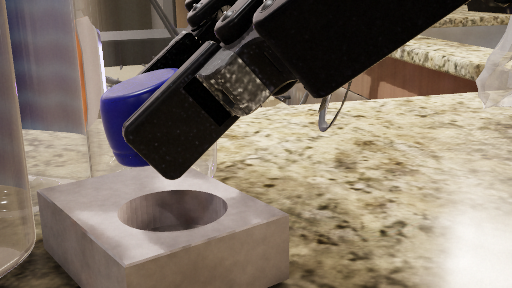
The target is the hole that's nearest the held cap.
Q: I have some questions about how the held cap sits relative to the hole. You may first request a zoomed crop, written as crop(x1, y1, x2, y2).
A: crop(70, 8, 350, 288)
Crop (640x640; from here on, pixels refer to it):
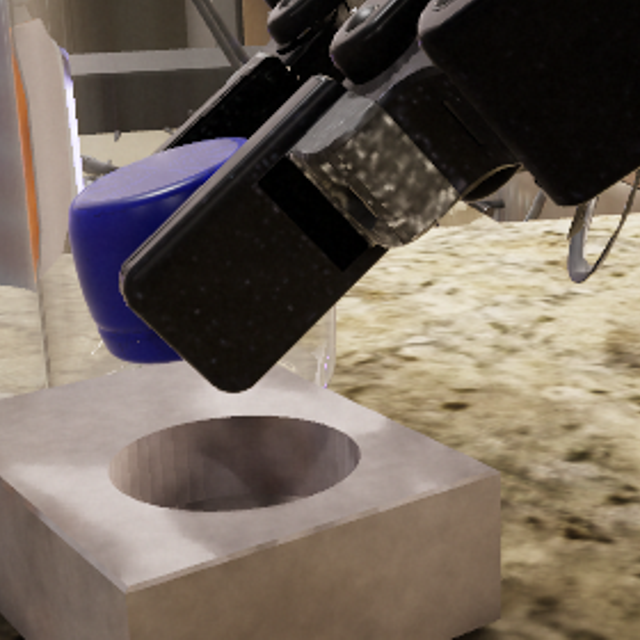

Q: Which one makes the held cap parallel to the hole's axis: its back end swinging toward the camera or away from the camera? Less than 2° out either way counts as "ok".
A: away

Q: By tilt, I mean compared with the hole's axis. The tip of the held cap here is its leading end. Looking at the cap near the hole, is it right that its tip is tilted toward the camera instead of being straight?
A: No

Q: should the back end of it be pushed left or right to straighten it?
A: right

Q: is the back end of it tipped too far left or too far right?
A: left

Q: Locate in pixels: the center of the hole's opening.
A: [235, 459]

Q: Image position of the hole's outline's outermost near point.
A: [239, 510]

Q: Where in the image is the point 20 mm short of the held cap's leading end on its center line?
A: [164, 187]

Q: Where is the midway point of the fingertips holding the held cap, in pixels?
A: [156, 305]

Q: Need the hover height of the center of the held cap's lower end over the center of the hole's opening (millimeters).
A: 21.8 mm

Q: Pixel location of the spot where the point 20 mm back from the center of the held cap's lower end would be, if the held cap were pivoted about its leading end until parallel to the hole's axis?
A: [205, 178]

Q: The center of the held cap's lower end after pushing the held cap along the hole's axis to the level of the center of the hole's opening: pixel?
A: [223, 462]
